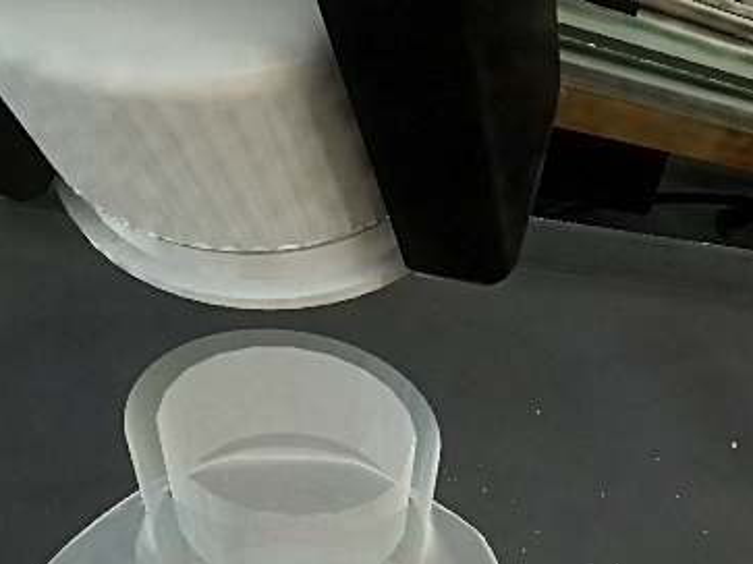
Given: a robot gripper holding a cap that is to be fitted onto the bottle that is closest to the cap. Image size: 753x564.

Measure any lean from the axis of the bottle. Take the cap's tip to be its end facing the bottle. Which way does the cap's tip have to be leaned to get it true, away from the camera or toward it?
Toward

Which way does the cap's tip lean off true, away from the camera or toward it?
Away

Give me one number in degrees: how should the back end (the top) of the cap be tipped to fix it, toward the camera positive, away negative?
-8°

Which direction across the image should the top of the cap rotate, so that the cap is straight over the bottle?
Right
